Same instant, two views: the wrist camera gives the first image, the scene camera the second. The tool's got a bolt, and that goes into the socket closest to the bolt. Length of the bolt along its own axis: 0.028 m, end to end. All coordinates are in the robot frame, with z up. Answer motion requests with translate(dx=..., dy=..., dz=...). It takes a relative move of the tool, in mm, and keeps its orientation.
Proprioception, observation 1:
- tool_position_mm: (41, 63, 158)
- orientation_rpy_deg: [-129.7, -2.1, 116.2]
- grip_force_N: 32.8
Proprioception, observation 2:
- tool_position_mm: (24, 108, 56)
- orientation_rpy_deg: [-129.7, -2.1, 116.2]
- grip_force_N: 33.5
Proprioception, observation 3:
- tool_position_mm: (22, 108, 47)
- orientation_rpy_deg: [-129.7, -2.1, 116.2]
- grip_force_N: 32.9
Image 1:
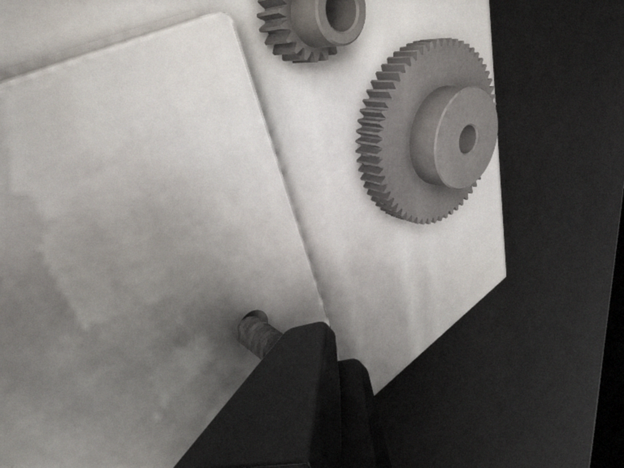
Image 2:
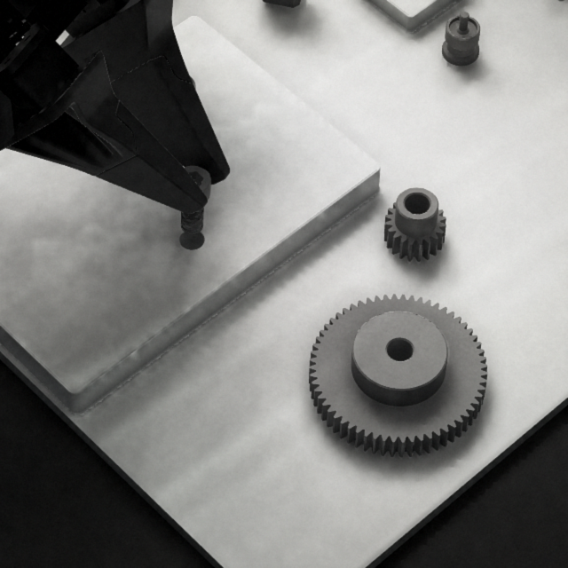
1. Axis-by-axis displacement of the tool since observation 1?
(-19, 45, -111)
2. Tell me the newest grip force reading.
32.9 N
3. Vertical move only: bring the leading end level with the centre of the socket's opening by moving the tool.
translate(dx=0, dy=0, dz=-3)
